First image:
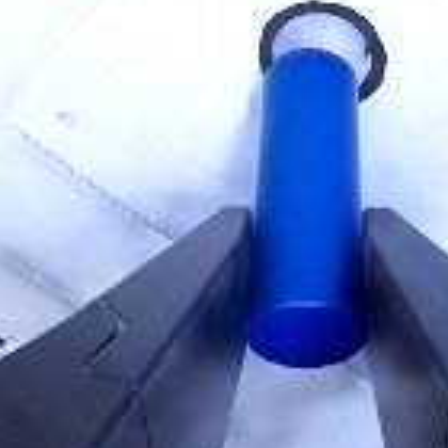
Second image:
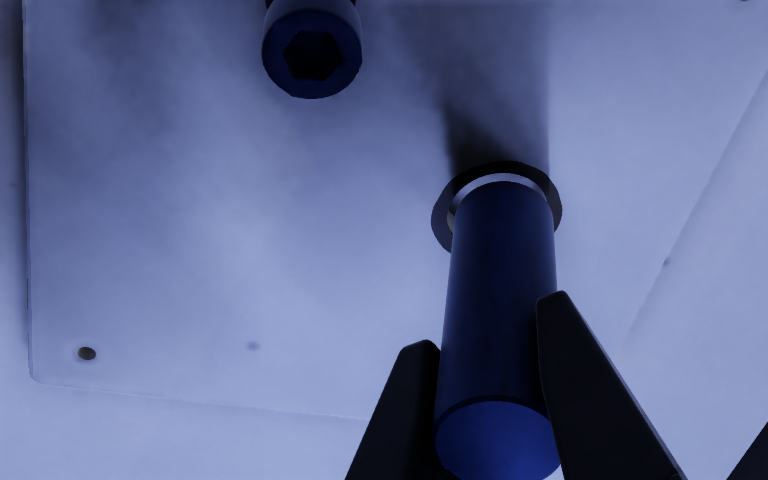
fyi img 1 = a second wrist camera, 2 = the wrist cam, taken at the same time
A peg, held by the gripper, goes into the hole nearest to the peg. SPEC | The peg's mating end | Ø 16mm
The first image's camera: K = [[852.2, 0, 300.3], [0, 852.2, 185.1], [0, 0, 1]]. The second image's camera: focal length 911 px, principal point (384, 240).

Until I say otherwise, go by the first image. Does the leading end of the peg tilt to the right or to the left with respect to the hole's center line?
Left
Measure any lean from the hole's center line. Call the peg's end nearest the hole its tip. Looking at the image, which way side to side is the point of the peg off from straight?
Left
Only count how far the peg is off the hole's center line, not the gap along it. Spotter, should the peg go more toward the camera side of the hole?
Yes
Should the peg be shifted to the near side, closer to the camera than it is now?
Yes
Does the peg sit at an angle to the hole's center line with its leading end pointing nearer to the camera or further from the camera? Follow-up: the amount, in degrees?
7° nearer
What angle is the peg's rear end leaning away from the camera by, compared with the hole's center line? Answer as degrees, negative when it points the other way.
7
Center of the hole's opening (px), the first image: (320, 58)
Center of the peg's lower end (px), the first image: (309, 83)
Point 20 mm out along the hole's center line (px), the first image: (305, 127)
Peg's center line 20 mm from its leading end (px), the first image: (309, 171)
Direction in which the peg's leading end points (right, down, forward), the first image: [0.01, -0.75, 0.67]
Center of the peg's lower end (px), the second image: (503, 221)
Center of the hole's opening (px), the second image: (497, 215)
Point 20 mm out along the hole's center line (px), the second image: (517, 293)
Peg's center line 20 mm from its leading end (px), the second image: (500, 296)
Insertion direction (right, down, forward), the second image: [-0.05, -0.62, 0.79]
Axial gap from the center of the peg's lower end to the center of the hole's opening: 5.0 mm
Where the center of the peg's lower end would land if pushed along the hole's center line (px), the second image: (499, 204)
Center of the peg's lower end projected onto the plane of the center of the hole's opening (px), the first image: (313, 68)
